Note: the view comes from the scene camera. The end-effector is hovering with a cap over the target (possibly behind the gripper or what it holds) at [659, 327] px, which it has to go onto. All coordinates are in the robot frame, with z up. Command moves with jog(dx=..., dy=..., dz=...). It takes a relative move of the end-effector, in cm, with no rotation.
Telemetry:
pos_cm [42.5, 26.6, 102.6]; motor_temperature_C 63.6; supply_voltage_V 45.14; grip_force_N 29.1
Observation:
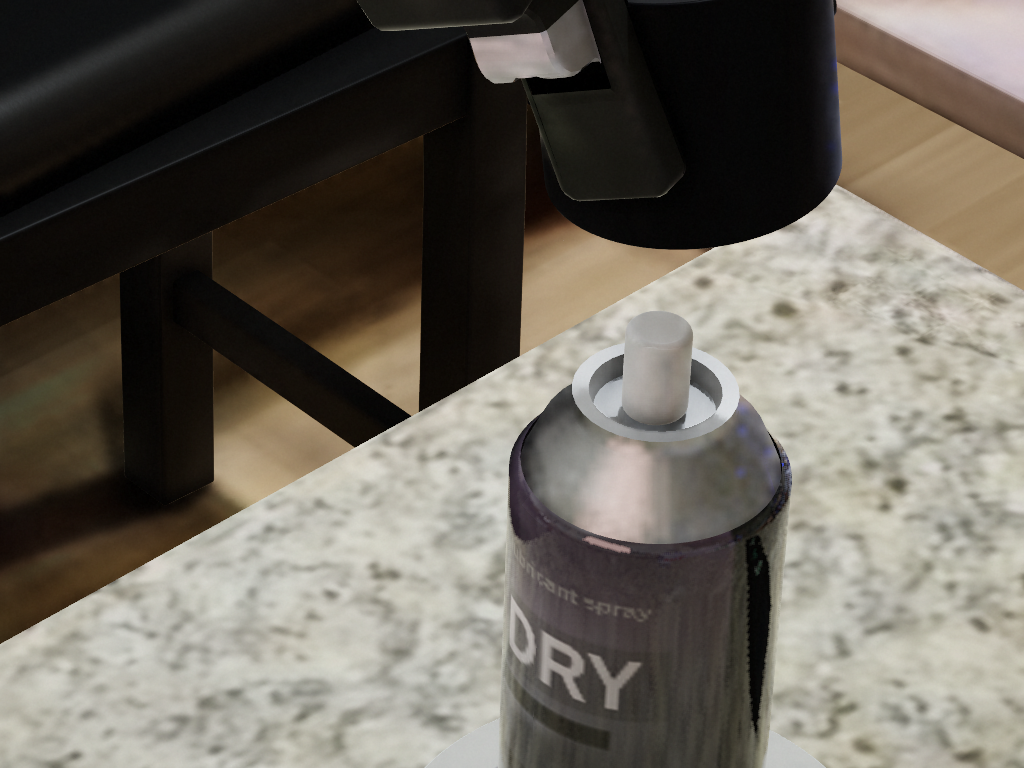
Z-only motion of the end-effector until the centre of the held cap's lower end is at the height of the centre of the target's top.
jog(dx=0.0, dy=0.0, dz=-3.2)
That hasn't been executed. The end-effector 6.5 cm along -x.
jog(dx=-6.5, dy=0.0, dz=0.0)
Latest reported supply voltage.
45.14 V
